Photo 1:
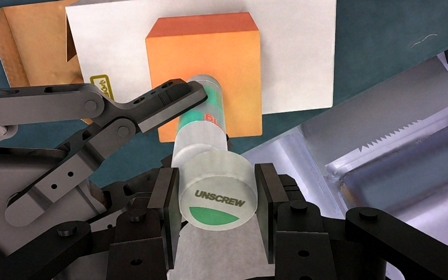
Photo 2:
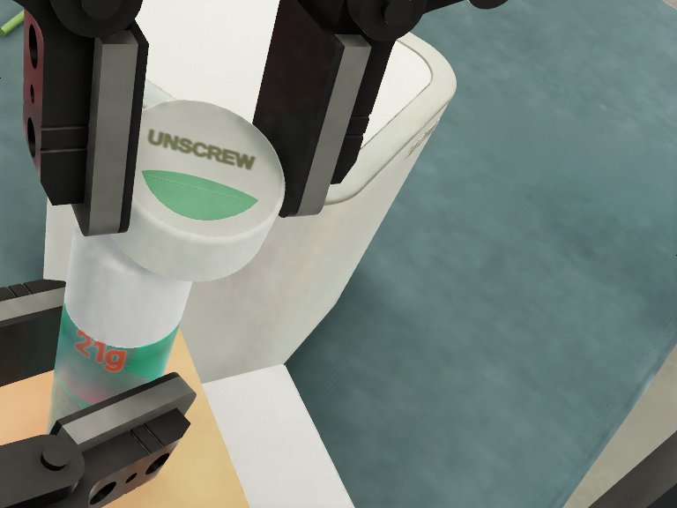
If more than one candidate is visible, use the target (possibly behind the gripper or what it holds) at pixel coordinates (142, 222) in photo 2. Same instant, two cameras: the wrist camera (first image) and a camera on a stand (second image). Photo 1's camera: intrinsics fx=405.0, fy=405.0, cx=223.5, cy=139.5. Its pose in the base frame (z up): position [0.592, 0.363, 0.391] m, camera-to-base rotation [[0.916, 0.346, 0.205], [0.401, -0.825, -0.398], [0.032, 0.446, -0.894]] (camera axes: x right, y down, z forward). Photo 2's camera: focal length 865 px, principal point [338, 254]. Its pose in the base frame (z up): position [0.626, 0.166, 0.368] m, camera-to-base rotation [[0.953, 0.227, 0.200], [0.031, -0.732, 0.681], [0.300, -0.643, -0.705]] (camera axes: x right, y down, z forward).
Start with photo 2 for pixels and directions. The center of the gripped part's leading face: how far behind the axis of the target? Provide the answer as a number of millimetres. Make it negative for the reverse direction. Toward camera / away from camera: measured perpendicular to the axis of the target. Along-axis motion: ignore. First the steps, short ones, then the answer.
Photo 2: leading end at [185, 208], target at [142, 222]
Photo 1: leading end at [217, 180], target at [200, 170]
Let g be the gap along the axis, d the offset away from photo 2's camera, and s the offset to the right in photo 2
s ≈ 7.2 mm
In photo 2 it looks 4.3 mm out along the axis: 0.68 g + 0.73 d - 0.02 s = 4.3
In photo 1 it looks 3.6 mm out along the axis: 0.51 g - 0.81 d + 0.29 s = 3.6
Solving: g = 5.1 mm, d = 1.3 mm
Answer: 1.3
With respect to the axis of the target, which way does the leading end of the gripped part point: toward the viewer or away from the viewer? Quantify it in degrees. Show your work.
Leading end at [185, 208]
10 mm back along its center line: [198, 178]
If it were straight, that would be at [195, 171]
The difference has a component of 5.9 px toward the viewer
At about 3.8 px/mm, that's 5.9 / 3.8 = 1.6 mm
Its tail end leans asin(1.6 / 10) = 9° that way, so its leading end points away from the viewer
Answer: 9° away
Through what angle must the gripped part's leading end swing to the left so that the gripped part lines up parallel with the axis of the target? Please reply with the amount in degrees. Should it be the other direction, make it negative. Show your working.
Leading end at [185, 208]
10 mm back along its center line: [198, 178]
If it were straight, that would be at [195, 171]
The difference has a component of 4.5 px to the right
At about 5.64 px/mm, that's 4.5 / 5.64 = 0.8 mm
Its tail end leans asin(0.8 / 10) = 5° that way, so its leading end points to the left
Answer: -5
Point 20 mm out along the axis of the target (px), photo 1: [199, 198]
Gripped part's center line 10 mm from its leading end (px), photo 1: [218, 197]
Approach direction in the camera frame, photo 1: [-0.03, -0.45, 0.89]
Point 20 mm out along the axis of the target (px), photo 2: [158, 145]
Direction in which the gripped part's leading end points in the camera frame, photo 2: [-0.37, 0.50, 0.78]
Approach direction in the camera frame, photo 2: [-0.30, 0.64, 0.70]
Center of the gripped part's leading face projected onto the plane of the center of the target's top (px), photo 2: [180, 226]
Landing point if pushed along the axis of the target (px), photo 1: [217, 173]
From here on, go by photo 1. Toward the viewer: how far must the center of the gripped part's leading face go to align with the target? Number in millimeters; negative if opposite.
1.5
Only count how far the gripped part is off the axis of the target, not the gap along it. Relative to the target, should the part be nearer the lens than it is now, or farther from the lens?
Nearer
